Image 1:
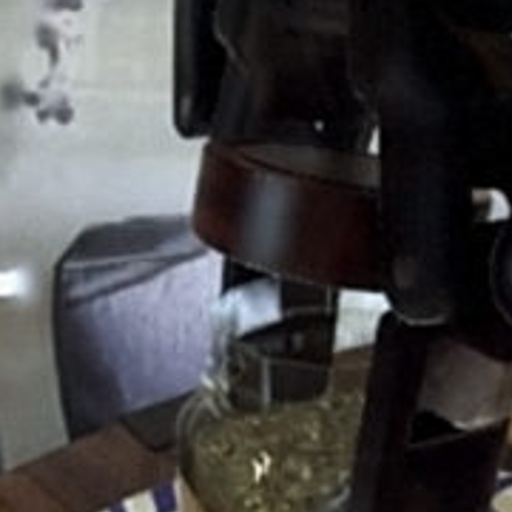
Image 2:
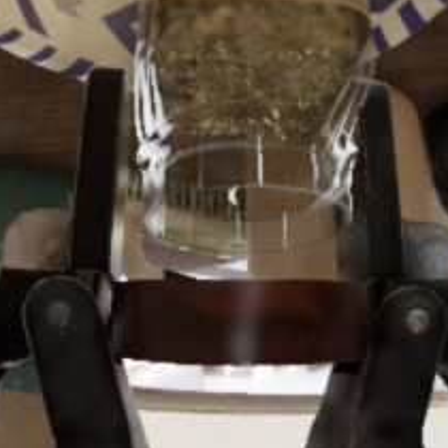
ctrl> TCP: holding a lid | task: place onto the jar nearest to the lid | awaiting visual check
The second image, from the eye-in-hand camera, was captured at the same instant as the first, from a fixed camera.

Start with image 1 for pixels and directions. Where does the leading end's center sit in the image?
(334, 246)
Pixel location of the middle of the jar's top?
(329, 313)
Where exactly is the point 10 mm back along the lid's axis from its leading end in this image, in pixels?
(346, 181)
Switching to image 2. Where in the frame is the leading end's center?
(239, 287)
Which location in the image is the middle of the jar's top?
(248, 224)
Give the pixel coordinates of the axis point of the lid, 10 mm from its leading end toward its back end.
(239, 345)
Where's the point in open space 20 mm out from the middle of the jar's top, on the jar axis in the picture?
(250, 335)
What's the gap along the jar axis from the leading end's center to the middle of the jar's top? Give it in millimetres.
11.8 mm
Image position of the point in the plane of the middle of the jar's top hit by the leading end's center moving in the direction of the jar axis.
(238, 222)
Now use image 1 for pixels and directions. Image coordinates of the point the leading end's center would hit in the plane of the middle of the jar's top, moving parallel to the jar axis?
(332, 318)
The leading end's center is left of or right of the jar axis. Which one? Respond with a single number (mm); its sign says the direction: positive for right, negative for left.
0.5
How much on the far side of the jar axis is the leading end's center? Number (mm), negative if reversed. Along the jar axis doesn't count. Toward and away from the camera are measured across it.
-1.8
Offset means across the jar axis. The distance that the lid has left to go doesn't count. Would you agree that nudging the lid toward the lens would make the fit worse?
Yes
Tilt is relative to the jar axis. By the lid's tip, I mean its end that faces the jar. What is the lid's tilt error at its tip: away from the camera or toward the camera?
The tip is off by 5° toward the camera.
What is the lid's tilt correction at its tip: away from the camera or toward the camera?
The tip needs 5° away from the camera.
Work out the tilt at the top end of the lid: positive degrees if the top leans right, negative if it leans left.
+9°
